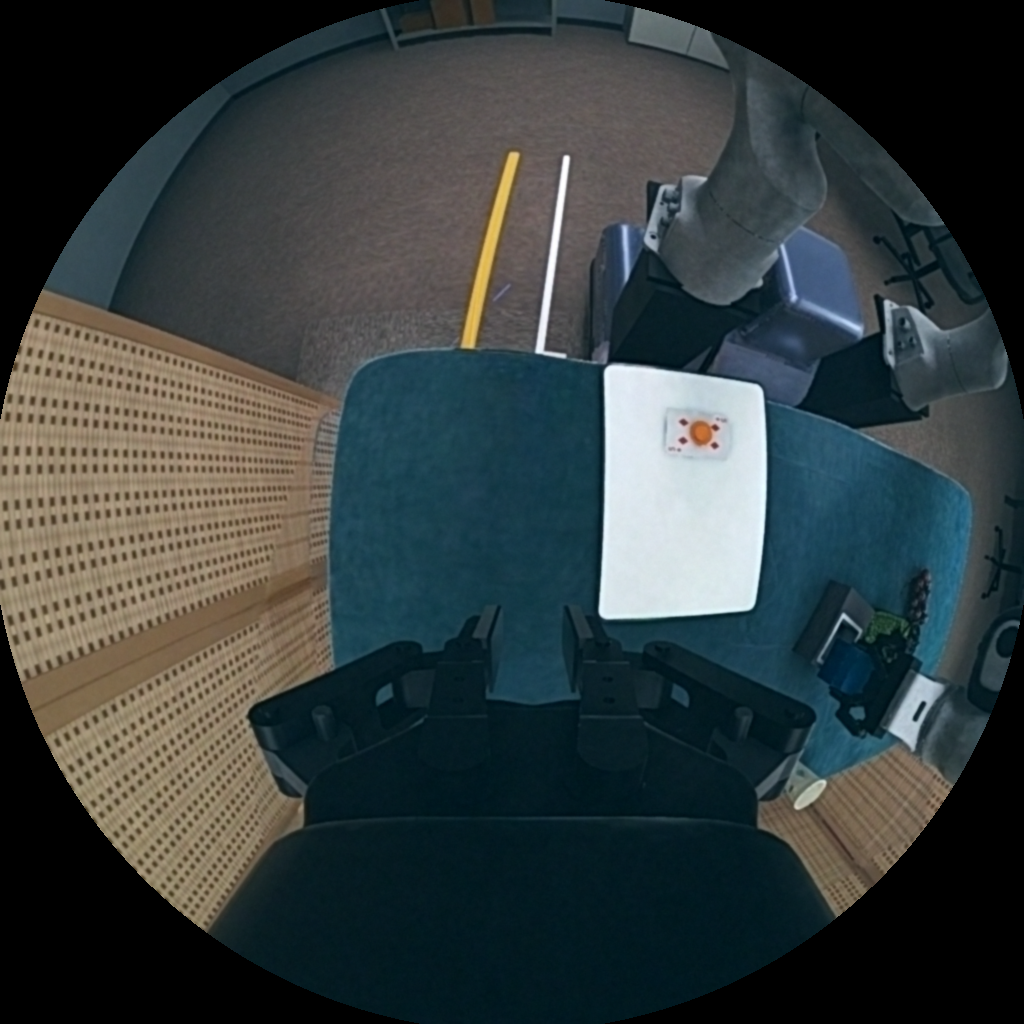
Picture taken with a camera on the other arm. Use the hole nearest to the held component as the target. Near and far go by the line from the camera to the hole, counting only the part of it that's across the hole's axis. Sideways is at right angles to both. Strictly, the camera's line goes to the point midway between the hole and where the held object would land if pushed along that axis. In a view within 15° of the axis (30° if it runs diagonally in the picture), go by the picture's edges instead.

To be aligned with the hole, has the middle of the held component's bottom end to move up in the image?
yes

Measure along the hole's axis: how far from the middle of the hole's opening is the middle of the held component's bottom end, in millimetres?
7.8 mm

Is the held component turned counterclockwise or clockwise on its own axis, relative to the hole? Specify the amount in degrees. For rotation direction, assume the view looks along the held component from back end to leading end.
counterclockwise, 3°

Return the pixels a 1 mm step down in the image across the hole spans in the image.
0.7

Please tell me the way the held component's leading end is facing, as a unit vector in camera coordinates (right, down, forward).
[0.16, 0.02, 0.99]

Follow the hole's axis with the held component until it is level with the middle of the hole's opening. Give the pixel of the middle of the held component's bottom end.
(834, 660)

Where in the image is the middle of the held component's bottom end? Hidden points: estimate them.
(837, 662)

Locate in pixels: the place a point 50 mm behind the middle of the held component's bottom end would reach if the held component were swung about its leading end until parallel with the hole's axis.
(858, 675)

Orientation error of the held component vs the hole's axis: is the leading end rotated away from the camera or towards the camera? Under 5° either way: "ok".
away

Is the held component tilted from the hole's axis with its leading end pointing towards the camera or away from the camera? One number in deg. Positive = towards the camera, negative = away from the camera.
-8

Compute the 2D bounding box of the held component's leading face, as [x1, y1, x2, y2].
[815, 637, 856, 686]

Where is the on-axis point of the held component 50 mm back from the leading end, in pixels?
(856, 673)

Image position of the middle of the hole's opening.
(841, 645)
